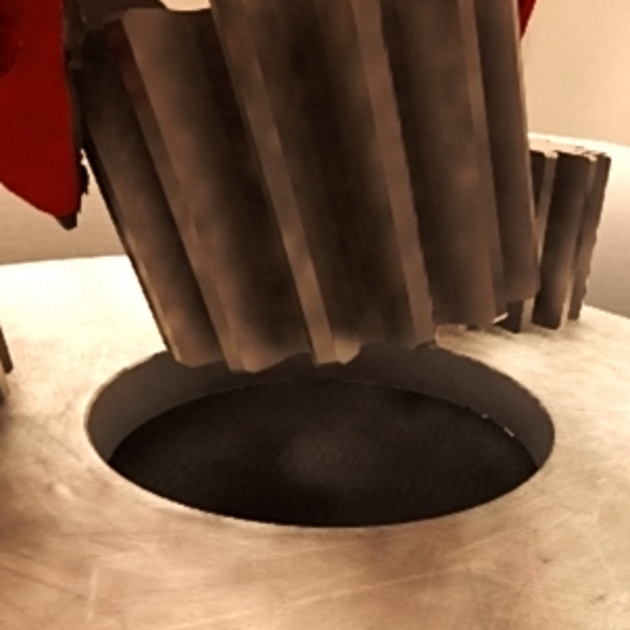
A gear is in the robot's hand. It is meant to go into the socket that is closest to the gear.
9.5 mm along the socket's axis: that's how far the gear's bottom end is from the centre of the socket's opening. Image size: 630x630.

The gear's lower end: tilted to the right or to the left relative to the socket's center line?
Right
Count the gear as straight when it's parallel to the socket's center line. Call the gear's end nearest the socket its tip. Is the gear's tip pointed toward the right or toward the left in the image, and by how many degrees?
Toward the right, 14°
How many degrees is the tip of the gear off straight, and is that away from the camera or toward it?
4°, toward the camera
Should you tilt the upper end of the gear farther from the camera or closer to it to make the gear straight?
closer
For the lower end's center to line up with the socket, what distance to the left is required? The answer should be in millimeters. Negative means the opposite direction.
2.4
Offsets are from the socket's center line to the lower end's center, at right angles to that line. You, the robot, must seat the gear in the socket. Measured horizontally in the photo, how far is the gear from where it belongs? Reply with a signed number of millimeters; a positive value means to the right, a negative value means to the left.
+2.4 mm
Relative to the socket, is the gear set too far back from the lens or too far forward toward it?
Too far back from the lens, 5.3 mm.
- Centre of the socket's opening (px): (338, 402)
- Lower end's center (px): (359, 307)
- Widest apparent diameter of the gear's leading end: 377 px
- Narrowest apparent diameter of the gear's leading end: 87 px
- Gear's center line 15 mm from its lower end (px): (323, 157)
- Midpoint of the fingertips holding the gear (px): (309, 145)
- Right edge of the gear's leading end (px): (537, 275)
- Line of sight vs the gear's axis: 78°
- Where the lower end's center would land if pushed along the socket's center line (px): (358, 385)
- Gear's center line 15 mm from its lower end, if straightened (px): (360, 157)
